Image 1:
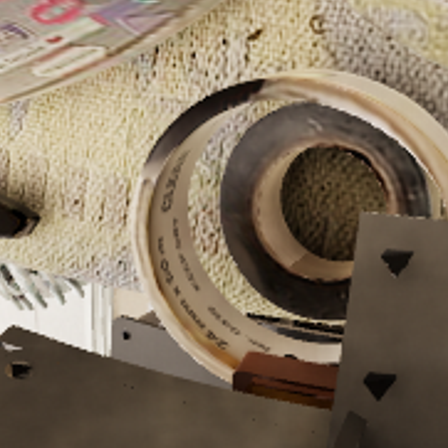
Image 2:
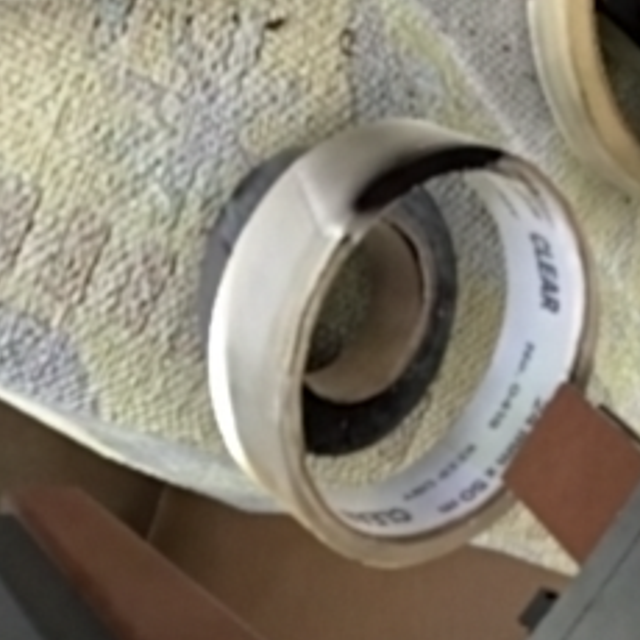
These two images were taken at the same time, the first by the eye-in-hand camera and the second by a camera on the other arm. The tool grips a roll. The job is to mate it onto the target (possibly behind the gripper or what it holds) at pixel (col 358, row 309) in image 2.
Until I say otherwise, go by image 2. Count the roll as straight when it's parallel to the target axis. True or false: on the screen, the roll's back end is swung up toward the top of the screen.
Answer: False
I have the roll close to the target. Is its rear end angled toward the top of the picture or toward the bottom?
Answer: Bottom
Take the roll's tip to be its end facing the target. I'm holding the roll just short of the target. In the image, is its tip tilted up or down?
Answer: Up
